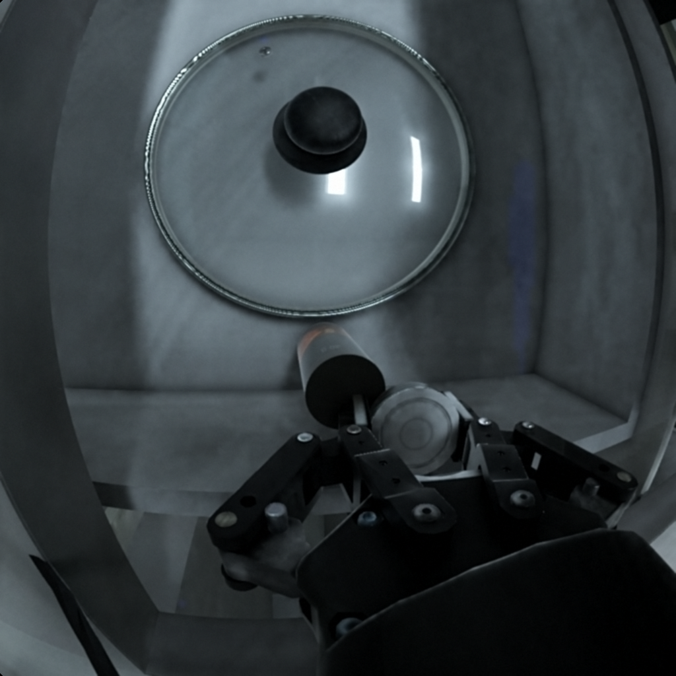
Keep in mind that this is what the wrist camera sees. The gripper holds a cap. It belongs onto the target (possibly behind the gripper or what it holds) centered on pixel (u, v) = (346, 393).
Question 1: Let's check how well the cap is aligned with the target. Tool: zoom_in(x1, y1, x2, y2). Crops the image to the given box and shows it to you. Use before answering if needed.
zoom_in(250, 260, 540, 550)
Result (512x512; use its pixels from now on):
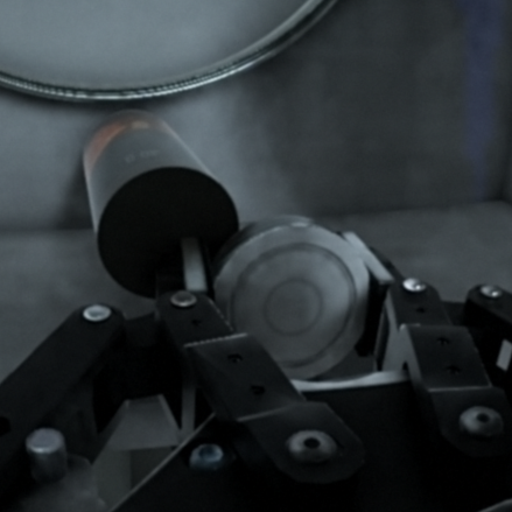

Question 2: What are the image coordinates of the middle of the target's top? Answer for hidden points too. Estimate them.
[170, 236]

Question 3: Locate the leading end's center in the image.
[281, 291]

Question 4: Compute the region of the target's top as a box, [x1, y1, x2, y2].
[98, 165, 239, 300]

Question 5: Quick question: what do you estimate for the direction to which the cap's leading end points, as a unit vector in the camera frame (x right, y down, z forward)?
[-0.02, -0.06, 1.00]

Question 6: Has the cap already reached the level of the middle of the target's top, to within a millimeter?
no

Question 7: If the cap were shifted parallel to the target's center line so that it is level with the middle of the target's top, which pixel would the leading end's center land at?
[255, 257]

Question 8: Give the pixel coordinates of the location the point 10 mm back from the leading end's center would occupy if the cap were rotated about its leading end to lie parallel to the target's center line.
[295, 309]

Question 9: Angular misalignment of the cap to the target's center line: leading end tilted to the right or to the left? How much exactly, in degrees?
right, 8°

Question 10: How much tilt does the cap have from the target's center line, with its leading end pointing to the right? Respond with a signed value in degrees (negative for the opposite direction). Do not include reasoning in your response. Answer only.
8

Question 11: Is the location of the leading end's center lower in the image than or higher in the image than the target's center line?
lower

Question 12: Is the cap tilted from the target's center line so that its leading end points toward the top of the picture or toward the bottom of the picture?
down
